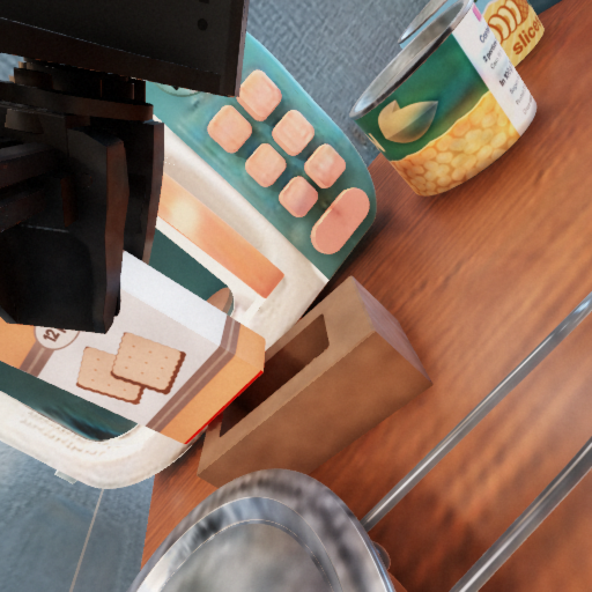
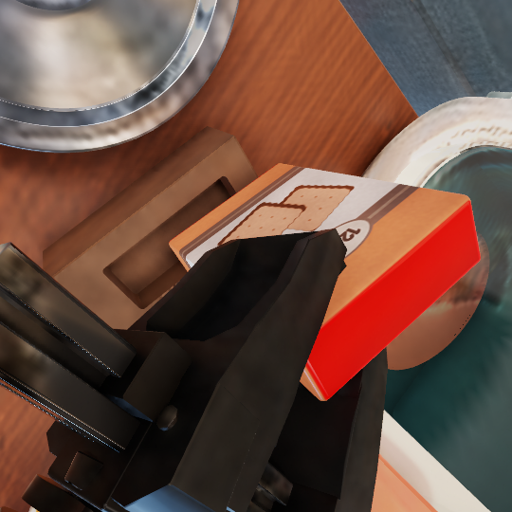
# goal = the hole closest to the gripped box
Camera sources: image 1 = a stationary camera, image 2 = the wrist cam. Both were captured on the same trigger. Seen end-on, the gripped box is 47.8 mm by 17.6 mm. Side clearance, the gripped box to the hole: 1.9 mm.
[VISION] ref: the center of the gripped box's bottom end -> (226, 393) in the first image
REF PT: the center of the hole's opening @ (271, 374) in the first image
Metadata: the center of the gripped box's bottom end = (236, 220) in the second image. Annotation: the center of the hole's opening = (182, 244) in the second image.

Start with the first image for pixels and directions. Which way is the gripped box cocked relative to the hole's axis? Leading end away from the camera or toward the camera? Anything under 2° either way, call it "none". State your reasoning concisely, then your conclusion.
If it were straight, the gripped box would be seen about 70° from end-on
It's seen about 70° from end-on
Its tail end leans 70 - 70 = 0°
Final answer: none

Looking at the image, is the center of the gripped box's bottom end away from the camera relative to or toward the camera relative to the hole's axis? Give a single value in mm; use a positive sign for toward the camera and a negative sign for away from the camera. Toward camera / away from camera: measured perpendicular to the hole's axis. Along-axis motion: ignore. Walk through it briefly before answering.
The first image: leading end at (226, 393), hole at (271, 374)
The second image: leading end at (236, 220), hole at (182, 244)
Let g be the gap along the axis, d the offset away from the first image's camera, and s the offset downward in the first image
s ≈ 14.3 mm
In the first image it looks 9.1 mm out along the axis: 0.91 g + 0.41 d - 0.02 s = 9.1
In the second image it looks 19.5 mm across the axis (right is positive): 0.55 d + 0.83 s = 19.5
Solving: g = 4.1 mm, d = 13.9 mm
Final answer: -13.9

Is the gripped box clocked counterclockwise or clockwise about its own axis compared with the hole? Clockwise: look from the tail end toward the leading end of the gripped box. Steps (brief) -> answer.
Across its leading end, its midline runs from (191, 427) to (266, 354)
Matched to the hole, that would run from (190, 431) to (266, 350)
So it's rolled about 5° clockwise
Final answer: clockwise

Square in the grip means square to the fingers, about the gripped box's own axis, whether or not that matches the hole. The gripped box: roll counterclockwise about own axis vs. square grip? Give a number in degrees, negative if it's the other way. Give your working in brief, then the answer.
Across its leading end, its midline runs from (191, 427) to (266, 354)
Square in the fingers, that would run from (190, 432) to (266, 349)
So it's rolled about 6° clockwise
Final answer: -6

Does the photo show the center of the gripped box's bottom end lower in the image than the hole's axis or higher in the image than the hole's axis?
lower

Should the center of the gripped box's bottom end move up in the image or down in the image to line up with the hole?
up

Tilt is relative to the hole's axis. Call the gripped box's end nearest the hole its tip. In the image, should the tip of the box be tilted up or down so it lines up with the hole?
down

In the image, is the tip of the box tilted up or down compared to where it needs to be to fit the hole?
up

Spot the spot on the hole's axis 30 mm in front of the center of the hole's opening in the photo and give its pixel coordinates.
(202, 322)

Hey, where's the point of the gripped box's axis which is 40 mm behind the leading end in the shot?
(124, 339)

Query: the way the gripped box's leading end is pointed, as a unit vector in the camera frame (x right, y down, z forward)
[0.77, 0.54, 0.36]

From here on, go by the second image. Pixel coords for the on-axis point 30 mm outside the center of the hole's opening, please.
(212, 282)

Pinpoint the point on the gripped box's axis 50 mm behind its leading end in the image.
(326, 264)

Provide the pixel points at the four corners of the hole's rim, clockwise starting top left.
(100, 271), (224, 174), (254, 220), (142, 310)

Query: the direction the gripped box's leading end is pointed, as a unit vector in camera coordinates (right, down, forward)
[-0.46, -0.30, 0.83]

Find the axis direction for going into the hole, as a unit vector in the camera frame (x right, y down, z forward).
[-0.42, -0.40, 0.81]

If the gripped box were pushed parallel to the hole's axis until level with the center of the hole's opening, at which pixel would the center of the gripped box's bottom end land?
(231, 217)

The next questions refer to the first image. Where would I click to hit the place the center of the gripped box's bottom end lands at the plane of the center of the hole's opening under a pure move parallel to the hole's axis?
(235, 399)

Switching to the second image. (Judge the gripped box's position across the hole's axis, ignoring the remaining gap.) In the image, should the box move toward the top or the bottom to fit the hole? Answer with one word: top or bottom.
bottom

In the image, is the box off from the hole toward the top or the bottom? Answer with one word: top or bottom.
top
